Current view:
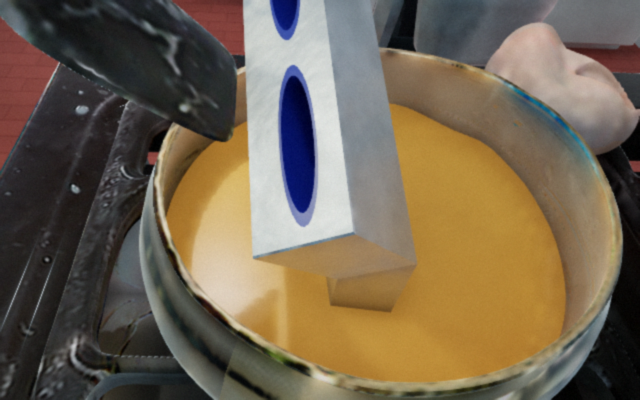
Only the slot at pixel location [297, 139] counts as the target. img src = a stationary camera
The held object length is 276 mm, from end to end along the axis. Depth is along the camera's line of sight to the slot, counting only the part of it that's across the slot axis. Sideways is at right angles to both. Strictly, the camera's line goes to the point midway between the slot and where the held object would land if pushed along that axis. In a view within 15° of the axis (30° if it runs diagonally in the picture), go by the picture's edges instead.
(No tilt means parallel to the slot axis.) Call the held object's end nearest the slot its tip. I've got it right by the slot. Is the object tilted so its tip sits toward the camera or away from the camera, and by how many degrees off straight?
Tip toward the camera, 8.8°
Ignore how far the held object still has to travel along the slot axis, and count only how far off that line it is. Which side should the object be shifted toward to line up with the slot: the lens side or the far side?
the lens side
